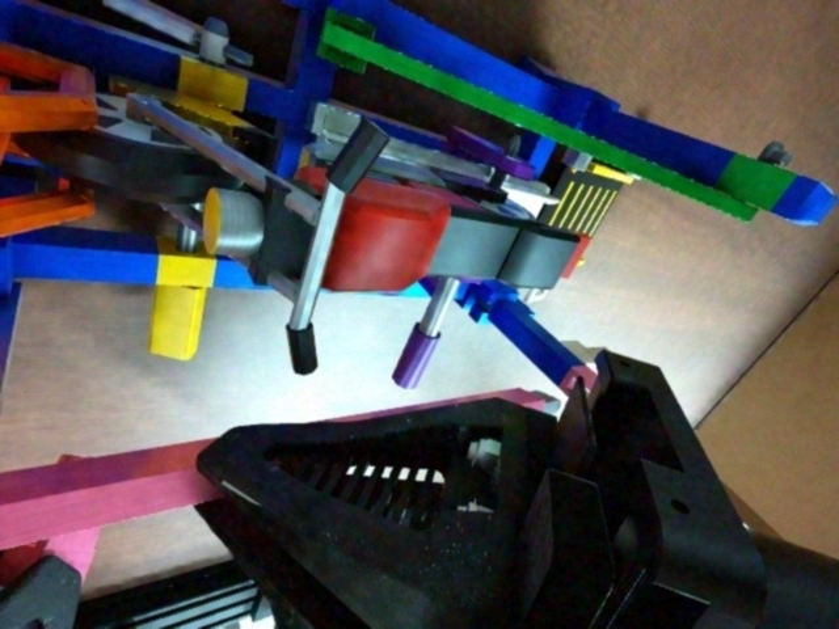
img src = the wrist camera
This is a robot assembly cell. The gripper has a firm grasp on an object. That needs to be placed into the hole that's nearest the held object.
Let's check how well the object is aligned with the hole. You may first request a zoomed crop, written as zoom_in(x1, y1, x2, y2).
zoom_in(510, 310, 650, 450)
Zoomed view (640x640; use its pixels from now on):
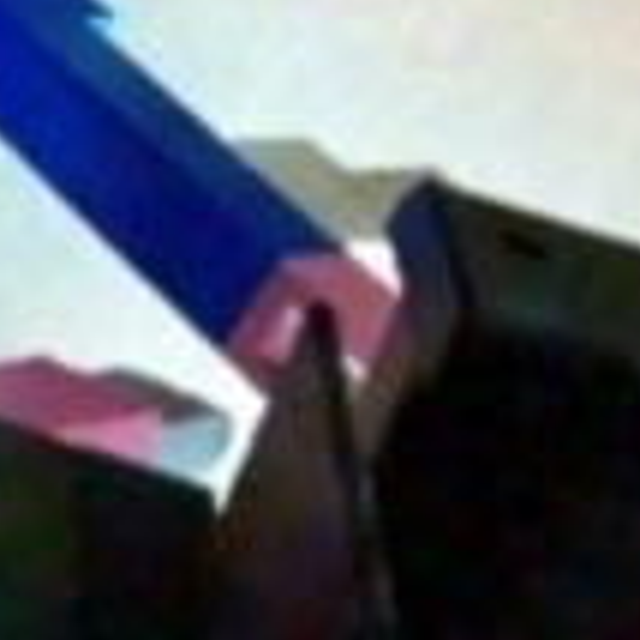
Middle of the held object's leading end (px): (192, 412)
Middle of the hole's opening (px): (338, 392)
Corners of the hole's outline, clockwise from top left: (293, 305), (425, 429), (385, 484), (258, 359)
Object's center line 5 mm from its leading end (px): (156, 420)
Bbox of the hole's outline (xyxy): [258, 305, 425, 484]
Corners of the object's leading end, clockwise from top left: (152, 371), (241, 410), (234, 456), (146, 415)
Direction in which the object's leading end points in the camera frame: [0.83, -0.02, 0.56]
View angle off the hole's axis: 34°
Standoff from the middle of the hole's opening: 8.1 mm
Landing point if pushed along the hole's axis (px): (245, 404)
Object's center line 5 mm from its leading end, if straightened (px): (158, 418)
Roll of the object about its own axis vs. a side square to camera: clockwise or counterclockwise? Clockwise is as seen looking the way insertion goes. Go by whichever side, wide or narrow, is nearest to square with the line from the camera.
Clockwise
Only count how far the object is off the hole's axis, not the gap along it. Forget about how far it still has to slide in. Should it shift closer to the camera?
Yes
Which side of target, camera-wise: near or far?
Far.
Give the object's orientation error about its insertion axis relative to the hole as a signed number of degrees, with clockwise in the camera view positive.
-23°
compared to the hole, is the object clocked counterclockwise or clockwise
counterclockwise
